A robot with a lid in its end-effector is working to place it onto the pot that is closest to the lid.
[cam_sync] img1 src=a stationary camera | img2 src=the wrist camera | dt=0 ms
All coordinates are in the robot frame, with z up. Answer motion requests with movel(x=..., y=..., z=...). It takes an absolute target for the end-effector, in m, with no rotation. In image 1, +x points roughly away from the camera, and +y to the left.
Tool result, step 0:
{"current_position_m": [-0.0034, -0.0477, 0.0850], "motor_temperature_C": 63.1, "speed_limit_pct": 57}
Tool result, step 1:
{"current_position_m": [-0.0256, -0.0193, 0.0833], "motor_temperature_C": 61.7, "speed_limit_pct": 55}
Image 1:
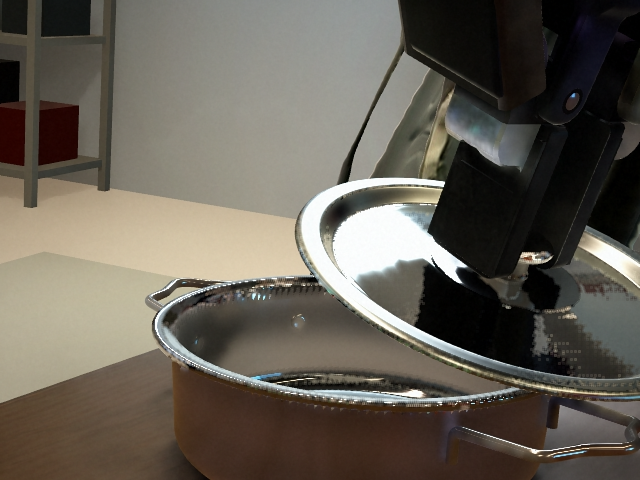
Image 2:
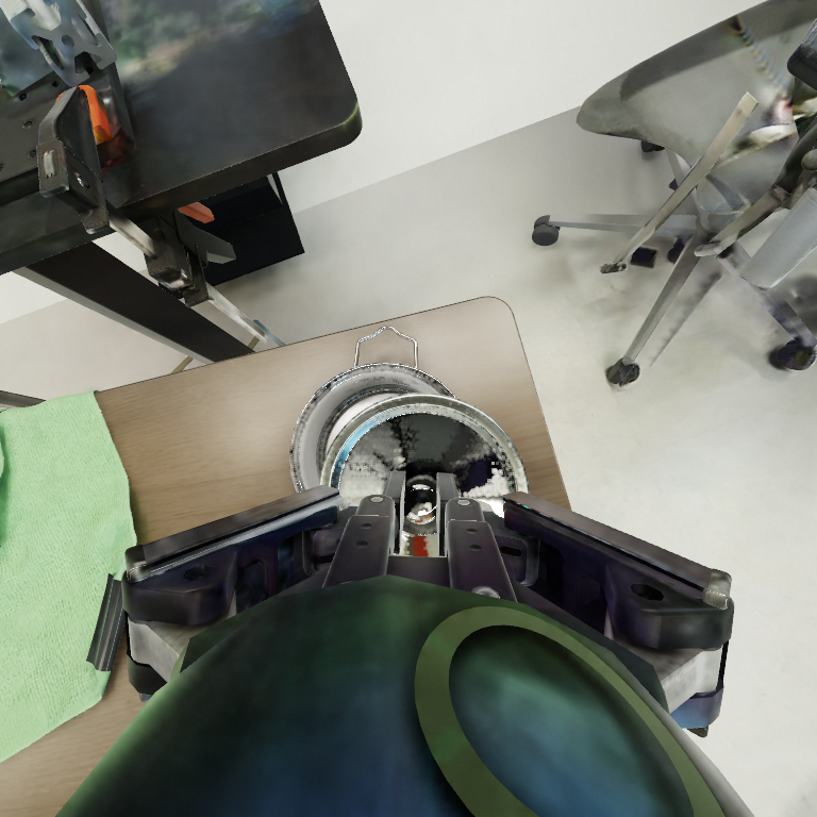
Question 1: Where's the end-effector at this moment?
[-0.0256, -0.0193, 0.0833]
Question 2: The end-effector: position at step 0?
[-0.0034, -0.0477, 0.0850]
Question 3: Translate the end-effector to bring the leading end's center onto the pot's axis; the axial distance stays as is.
movel(x=-0.0272, y=0.0112, z=0.0833)
